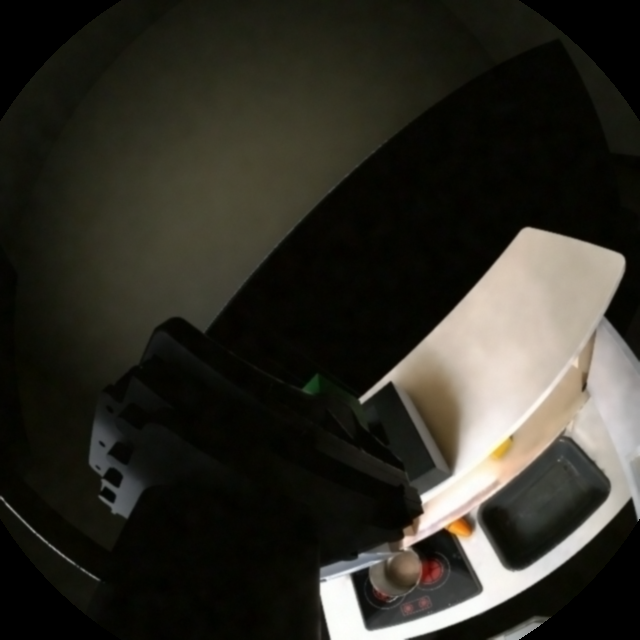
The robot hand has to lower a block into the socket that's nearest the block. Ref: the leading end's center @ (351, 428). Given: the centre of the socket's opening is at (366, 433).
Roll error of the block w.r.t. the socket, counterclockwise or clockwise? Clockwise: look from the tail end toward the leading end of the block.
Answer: Counterclockwise

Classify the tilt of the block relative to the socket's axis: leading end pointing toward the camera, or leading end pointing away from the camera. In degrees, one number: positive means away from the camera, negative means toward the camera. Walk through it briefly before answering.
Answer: Leading end at (351, 428)
10 mm back along its center line: (340, 422)
If it were straight, that would be at (341, 423)
The difference has a component of 1.6 px away from the camera
At about 0.99 px/mm, that's 1.6 / 0.99 = 1.6 mm
Its tail end leans asin(1.6 / 10) = 9° that way, so its leading end points toward the camera
So: -9

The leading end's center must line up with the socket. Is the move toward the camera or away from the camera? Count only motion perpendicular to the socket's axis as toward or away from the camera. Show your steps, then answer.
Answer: Leading end at (351, 428), socket at (366, 433)
Gap along the axis ≈ 24.6 mm
Pushed straight in, it lands at (372, 440)
Its miss has a component of 8.7 px toward the camera
Scale that way ≈ 0.97 px/mm
Offset = 8.7 / 0.97 = 9.0 mm
So: Away
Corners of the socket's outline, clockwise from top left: (346, 425), (373, 404), (389, 443), (357, 464)
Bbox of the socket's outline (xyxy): [346, 404, 389, 464]
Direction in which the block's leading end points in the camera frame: [0.77, 0.59, 0.26]
